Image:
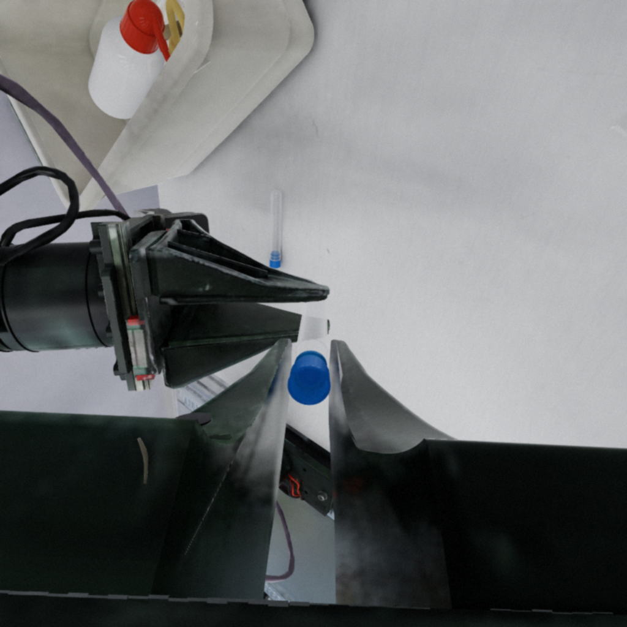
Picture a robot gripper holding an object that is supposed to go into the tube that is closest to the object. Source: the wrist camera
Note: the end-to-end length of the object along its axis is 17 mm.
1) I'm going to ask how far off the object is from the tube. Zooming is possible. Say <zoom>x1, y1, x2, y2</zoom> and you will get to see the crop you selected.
<zoom>270, 310, 370, 410</zoom>
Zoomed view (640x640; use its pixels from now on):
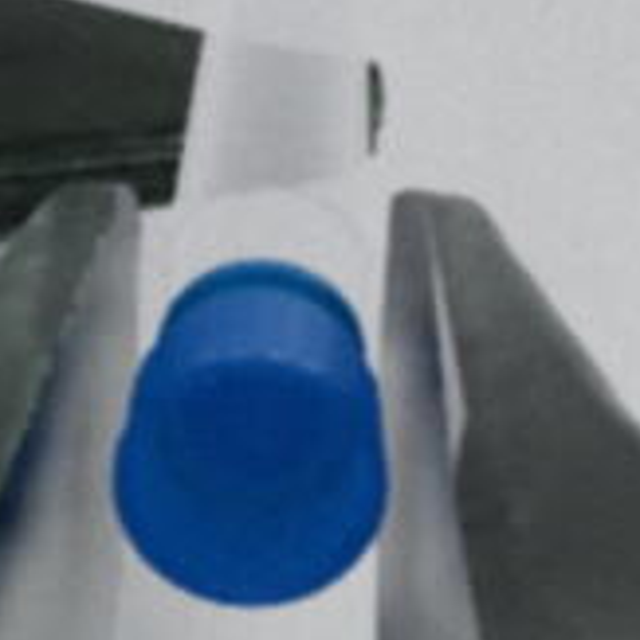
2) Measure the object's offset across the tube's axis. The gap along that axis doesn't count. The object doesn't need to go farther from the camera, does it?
Yes, it does.
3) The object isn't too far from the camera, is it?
No, it isn't.
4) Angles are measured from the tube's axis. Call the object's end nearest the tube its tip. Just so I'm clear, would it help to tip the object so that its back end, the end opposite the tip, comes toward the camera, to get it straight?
No
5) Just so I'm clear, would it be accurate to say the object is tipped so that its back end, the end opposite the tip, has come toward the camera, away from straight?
Yes
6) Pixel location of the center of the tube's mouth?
(265, 280)
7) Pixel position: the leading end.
(261, 346)
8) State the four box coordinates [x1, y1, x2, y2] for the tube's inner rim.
[167, 190, 363, 367]
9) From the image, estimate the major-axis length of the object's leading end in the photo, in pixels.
208
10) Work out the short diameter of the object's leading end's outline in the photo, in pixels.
191
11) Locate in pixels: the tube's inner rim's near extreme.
(272, 190)
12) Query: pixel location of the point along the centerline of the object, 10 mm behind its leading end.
(254, 425)
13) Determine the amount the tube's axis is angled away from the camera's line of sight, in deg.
26
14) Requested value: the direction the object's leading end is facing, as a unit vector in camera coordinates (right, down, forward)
[0.03, -0.27, 0.96]
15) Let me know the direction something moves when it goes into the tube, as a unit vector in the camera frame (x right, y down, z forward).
[0.03, -0.34, 0.94]
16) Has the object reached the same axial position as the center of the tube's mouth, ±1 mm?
No
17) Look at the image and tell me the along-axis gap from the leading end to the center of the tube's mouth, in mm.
13.4
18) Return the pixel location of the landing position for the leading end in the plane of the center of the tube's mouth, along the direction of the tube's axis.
(270, 240)
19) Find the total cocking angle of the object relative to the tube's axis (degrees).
4
